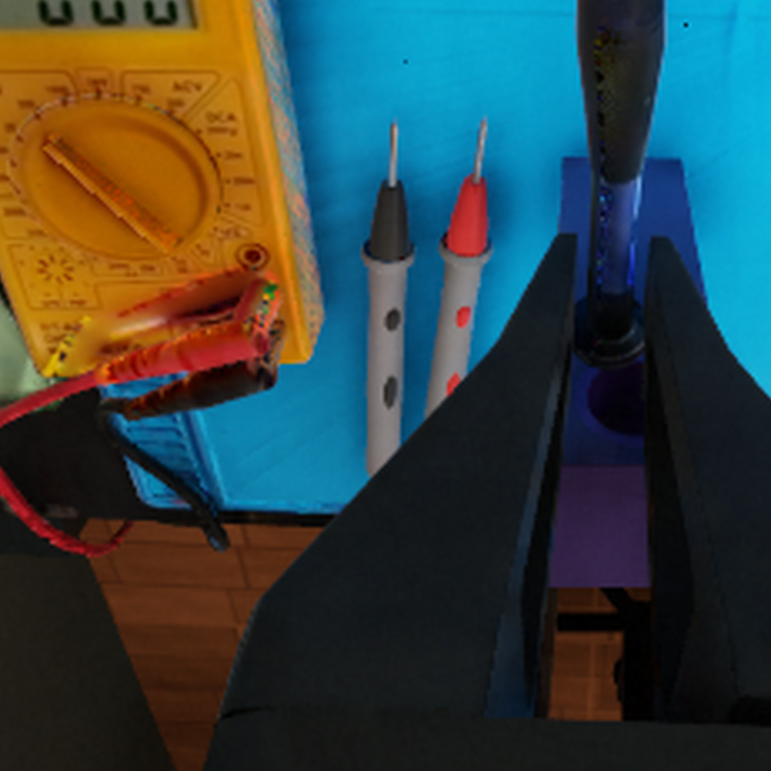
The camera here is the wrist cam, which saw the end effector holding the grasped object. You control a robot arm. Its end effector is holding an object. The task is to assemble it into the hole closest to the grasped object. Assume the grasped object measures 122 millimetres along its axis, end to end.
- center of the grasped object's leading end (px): (608, 338)
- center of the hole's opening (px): (635, 396)
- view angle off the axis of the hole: 44 deg
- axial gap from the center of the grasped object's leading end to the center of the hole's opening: 11.4 mm
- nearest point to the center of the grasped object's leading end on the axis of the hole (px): (638, 346)
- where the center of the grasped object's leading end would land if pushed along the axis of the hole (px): (606, 388)
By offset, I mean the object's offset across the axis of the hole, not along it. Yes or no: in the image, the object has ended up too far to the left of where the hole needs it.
Yes
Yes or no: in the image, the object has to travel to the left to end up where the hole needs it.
No
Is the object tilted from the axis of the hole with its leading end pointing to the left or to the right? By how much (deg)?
0 deg
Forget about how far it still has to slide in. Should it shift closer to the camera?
Yes
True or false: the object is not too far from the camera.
False
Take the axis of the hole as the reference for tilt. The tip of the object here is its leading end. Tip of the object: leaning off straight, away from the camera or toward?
Away
